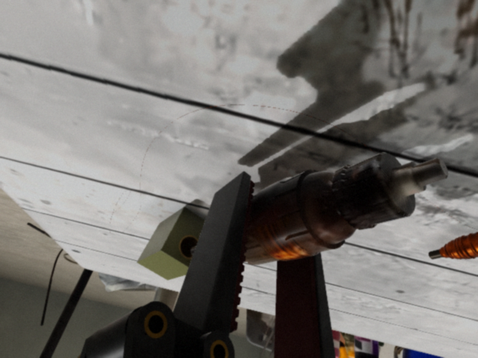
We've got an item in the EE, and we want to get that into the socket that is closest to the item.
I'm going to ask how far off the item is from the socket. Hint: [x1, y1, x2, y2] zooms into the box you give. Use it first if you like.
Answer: [140, 200, 240, 300]
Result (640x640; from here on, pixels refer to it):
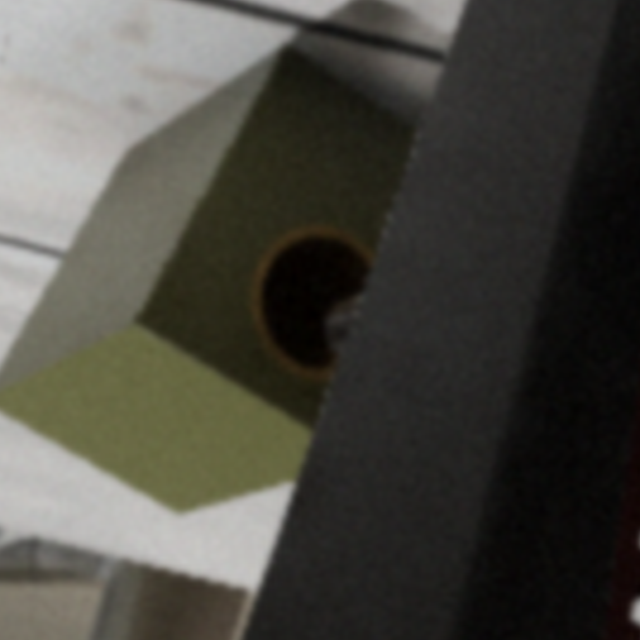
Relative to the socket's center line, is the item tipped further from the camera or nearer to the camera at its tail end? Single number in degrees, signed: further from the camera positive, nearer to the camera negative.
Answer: 3.1
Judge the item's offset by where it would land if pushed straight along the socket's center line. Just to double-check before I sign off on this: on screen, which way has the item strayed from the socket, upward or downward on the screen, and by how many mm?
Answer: Downward, 3.6 mm
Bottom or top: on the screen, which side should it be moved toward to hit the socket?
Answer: top
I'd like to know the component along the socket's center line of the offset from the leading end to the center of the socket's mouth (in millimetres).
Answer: 4.6
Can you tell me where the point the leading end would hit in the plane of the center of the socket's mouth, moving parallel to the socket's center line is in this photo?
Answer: (325, 338)
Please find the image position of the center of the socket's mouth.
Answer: (322, 302)
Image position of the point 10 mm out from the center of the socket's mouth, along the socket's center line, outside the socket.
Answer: (367, 283)
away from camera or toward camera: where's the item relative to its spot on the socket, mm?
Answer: toward camera, 1.2 mm
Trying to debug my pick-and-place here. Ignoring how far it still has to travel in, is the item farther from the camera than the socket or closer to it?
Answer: Closer
